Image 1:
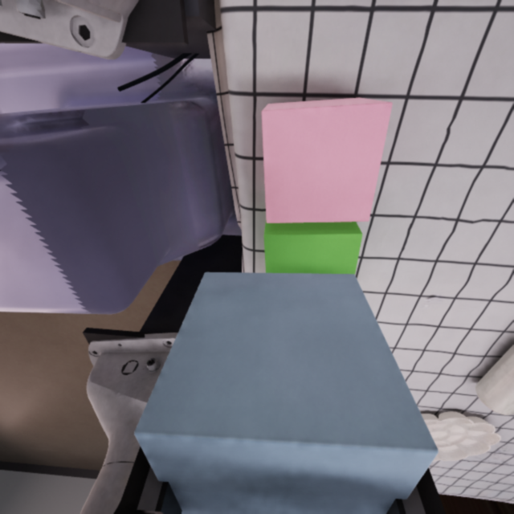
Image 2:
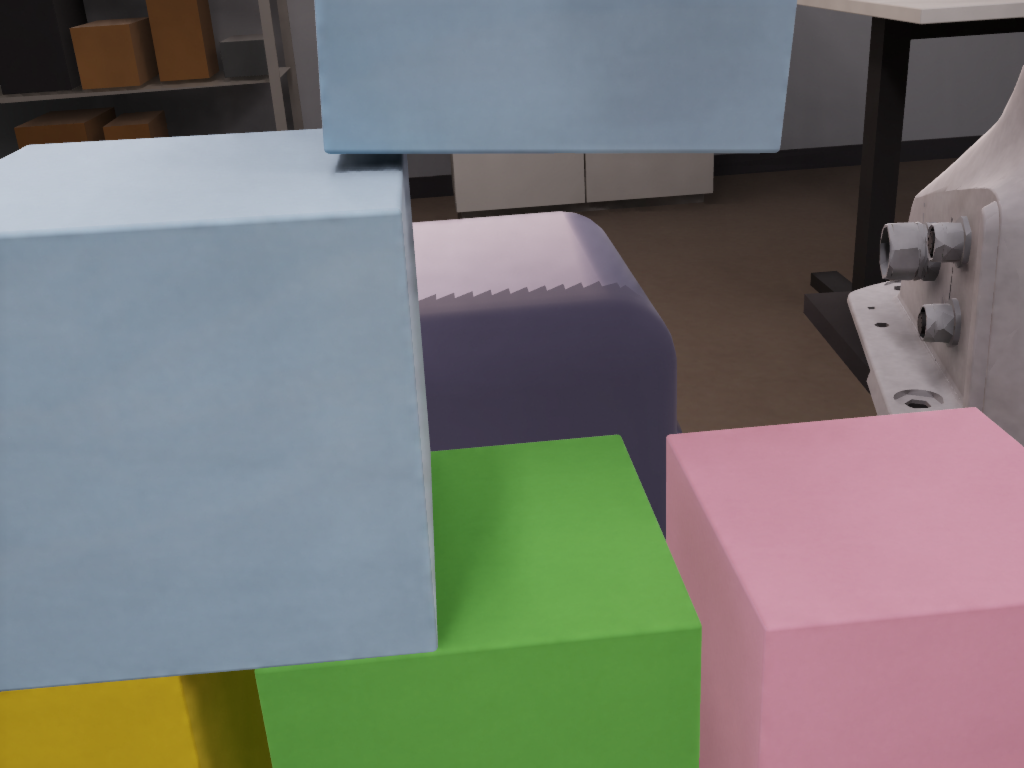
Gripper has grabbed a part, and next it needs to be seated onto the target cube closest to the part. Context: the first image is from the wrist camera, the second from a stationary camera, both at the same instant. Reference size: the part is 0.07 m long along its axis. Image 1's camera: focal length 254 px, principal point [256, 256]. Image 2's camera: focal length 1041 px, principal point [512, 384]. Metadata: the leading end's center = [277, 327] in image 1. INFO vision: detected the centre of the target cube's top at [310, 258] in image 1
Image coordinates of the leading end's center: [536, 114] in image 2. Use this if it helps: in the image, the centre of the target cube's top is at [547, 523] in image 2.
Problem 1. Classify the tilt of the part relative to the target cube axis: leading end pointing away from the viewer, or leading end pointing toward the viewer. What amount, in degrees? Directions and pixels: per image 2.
away, 1°

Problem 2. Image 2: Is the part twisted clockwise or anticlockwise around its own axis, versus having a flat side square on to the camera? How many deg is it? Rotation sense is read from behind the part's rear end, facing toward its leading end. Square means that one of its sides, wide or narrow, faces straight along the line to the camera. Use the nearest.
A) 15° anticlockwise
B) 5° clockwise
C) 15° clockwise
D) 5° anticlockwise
D

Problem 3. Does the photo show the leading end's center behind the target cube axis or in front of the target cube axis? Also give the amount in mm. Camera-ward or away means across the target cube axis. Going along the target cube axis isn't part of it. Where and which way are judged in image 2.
behind, 24.3 mm

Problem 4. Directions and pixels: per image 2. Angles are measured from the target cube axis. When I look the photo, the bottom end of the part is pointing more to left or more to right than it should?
left

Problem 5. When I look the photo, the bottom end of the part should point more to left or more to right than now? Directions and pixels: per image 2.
right

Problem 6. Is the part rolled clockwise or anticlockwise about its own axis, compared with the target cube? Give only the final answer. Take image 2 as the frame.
clockwise
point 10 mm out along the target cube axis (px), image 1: [312, 265]
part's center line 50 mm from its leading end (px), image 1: [277, 428]
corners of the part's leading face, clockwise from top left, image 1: [204, 271], [354, 273], [335, 371], [219, 366]
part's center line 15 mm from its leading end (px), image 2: [538, 27]
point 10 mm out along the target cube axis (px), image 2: [544, 475]
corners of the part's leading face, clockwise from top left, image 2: [358, 85], [685, 86], [781, 154], [323, 155]
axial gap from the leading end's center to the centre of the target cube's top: 71.2 mm
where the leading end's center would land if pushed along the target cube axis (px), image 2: [552, 462]
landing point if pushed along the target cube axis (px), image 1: [279, 254]
